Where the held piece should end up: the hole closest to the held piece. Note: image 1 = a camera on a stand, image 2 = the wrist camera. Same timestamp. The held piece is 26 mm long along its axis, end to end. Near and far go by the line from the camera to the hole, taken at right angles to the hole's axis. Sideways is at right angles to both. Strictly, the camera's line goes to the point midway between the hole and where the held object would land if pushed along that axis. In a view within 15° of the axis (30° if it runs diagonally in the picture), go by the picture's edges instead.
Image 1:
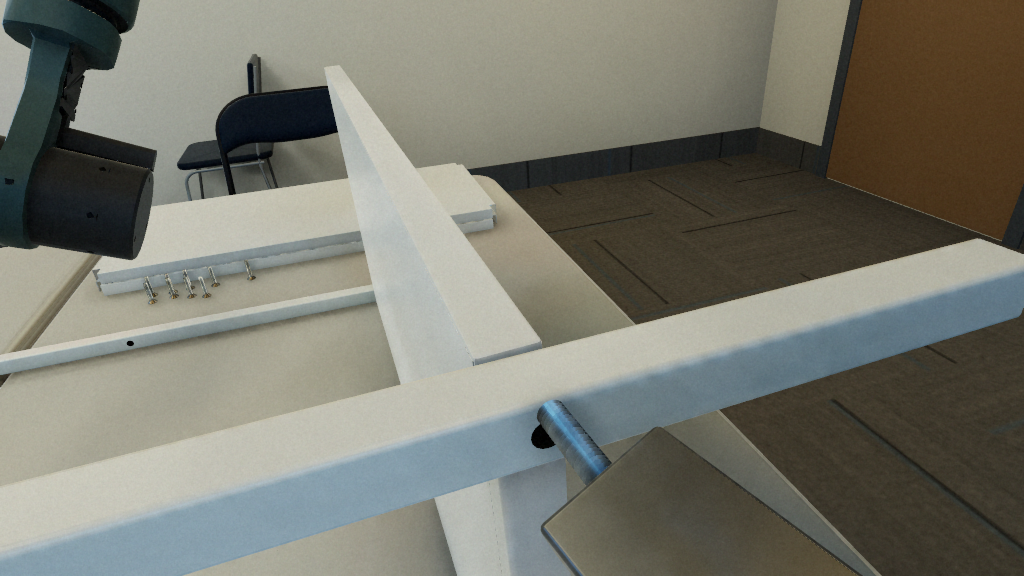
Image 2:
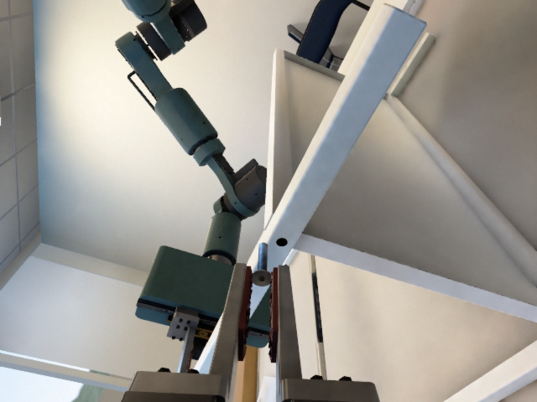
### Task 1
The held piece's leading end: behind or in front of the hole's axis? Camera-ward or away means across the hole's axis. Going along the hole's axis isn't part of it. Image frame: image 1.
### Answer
in front
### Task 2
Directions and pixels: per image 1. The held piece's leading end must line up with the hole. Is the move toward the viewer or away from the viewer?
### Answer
away
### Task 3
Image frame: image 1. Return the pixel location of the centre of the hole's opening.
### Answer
(548, 434)
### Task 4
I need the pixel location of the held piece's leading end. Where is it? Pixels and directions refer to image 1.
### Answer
(548, 410)
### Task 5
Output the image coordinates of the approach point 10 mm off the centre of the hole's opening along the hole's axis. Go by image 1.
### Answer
(572, 474)
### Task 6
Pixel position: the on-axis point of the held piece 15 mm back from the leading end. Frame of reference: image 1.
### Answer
(598, 473)
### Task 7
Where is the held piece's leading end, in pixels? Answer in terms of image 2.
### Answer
(263, 245)
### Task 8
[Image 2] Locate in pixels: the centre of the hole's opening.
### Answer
(281, 242)
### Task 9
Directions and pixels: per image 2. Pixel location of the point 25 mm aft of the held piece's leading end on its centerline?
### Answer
(261, 277)
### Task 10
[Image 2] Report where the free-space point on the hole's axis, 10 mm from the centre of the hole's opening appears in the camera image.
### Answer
(282, 254)
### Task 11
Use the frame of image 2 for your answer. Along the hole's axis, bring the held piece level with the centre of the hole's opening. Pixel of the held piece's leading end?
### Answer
(263, 238)
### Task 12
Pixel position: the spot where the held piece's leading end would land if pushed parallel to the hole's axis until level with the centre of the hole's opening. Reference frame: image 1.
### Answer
(536, 391)
